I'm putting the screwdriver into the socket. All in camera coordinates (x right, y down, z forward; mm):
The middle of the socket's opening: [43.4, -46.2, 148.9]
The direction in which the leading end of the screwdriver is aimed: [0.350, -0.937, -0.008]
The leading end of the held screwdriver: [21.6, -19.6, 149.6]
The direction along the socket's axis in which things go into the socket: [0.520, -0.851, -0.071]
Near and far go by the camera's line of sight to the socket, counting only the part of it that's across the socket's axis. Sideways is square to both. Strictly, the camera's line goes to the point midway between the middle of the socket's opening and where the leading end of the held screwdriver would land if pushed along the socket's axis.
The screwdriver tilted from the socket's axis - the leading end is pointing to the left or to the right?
left
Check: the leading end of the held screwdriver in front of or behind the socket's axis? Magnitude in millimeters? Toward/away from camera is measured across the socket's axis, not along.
2.1 mm in front
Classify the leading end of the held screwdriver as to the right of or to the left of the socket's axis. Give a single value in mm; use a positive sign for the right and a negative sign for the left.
-4.6
